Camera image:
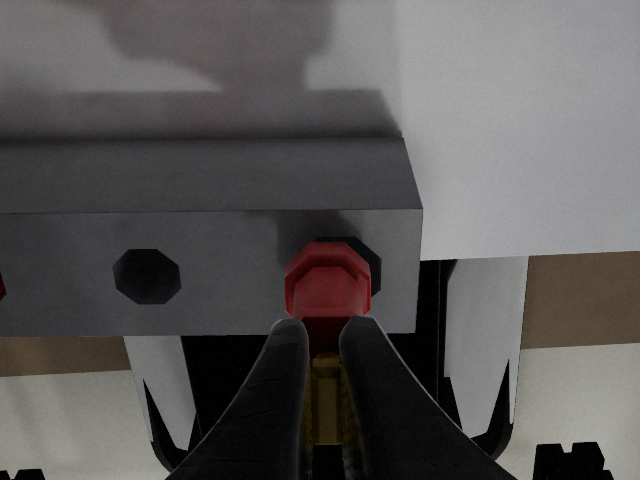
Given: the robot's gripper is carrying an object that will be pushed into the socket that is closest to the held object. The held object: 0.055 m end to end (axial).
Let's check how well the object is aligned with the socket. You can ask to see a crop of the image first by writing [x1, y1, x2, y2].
[180, 110, 550, 480]
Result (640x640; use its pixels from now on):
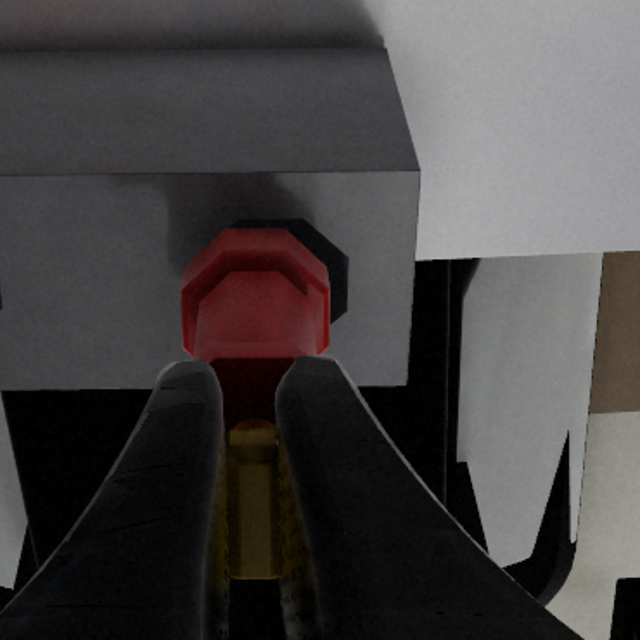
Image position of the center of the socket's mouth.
[271, 285]
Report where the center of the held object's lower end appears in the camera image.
[255, 292]
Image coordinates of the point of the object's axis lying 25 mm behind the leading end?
[255, 375]
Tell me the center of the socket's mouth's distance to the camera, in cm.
16.9 cm
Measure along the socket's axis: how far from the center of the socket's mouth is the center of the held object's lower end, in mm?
6.0 mm
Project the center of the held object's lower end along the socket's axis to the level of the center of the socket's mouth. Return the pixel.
[255, 268]
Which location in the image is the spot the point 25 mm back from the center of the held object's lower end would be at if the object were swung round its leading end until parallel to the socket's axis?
[257, 409]
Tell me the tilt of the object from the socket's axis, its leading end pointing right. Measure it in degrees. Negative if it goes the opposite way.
0.3
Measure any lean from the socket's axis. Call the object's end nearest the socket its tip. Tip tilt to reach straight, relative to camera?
10.5° toward the camera.
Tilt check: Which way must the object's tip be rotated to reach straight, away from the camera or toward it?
The tip must be rotated 10.5° toward the camera.
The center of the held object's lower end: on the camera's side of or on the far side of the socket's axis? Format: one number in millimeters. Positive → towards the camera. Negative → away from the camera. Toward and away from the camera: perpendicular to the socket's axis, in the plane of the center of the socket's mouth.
2.9
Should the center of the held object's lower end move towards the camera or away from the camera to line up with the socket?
away
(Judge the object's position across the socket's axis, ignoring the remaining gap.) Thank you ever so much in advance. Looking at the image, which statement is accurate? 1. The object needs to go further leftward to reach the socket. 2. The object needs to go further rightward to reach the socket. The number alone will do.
2
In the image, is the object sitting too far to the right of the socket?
No
